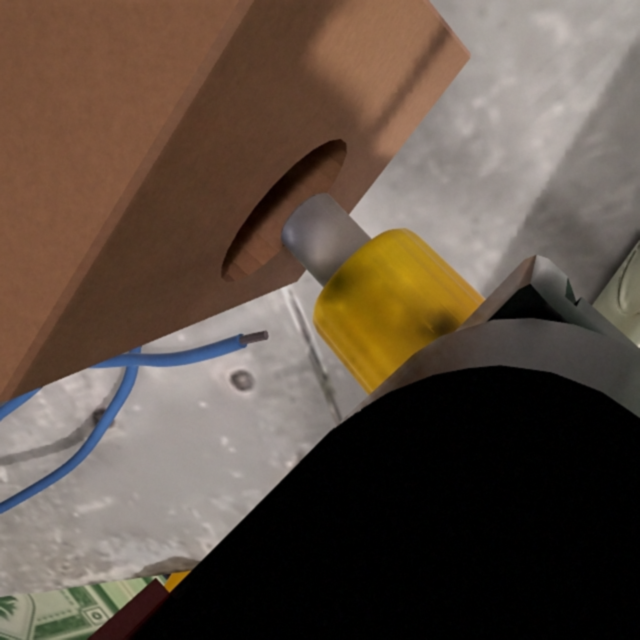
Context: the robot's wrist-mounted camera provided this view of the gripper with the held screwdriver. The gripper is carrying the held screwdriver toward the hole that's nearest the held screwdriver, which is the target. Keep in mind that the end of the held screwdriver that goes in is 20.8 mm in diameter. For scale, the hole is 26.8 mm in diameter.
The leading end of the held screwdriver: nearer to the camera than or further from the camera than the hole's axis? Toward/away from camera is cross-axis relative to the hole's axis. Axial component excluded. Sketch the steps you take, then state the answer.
Leading end at (303, 215), hole at (285, 213)
Gap along the axis ≈ 1.5 mm
Pushed straight in, it lands at (295, 209)
Its miss has a component of 5.2 px further from the camera
Scale that way ≈ 1.73 px/mm
Offset = 5.2 / 1.73 = 3.0 mm
Answer: Further
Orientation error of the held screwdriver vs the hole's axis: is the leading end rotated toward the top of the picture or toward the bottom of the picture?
Up
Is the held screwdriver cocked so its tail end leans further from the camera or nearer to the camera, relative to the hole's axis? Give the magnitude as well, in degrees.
8° nearer
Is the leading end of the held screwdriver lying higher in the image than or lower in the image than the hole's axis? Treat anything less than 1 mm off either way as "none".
Higher
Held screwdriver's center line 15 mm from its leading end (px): (369, 286)
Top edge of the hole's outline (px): (346, 142)
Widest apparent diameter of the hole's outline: 183 px
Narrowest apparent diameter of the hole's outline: 49 px
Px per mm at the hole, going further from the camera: 1.8
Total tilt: 10°
